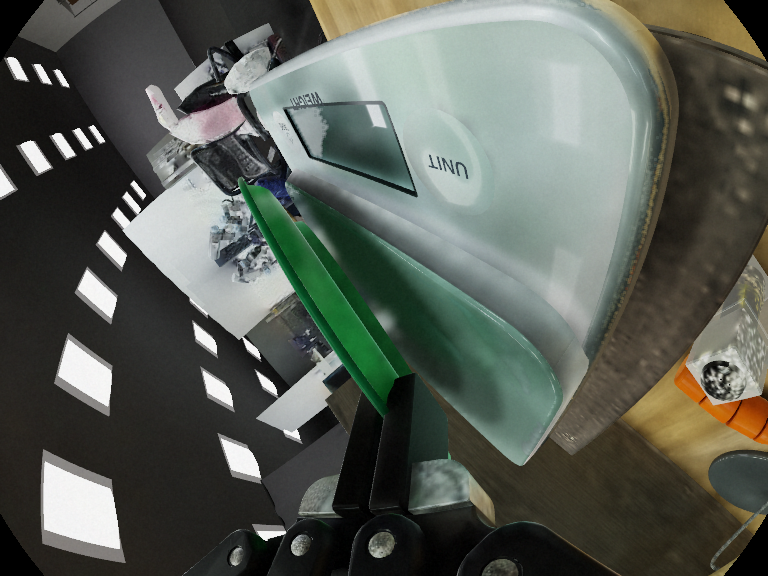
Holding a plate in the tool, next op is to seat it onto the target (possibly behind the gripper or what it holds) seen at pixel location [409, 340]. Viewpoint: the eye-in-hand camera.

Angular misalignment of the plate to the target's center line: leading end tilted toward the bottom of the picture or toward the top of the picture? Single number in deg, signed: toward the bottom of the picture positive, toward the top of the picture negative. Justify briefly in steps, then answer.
Leading end at [363, 320]
10 mm back along its center line: [347, 331]
If it were straight, that would be at [348, 332]
The difference has a component of 1.8 px toward the top of the picture
At about 1.96 px/mm, that's 1.8 / 1.96 = 0.9 mm
Its back end leans asin(0.9 / 10) = 5° that way, so its leading end points toward the bottom of the picture
Answer: 5

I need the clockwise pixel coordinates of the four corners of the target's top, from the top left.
[276, 176], [573, 380], [519, 470], [376, 330]

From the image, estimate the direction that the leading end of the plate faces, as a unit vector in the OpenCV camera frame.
[0.81, -0.55, 0.18]

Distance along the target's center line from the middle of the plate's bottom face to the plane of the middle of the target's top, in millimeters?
9.8 mm

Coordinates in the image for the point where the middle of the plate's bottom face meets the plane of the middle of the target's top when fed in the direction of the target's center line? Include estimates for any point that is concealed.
[377, 307]

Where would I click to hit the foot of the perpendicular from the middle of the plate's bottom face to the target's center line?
[393, 353]
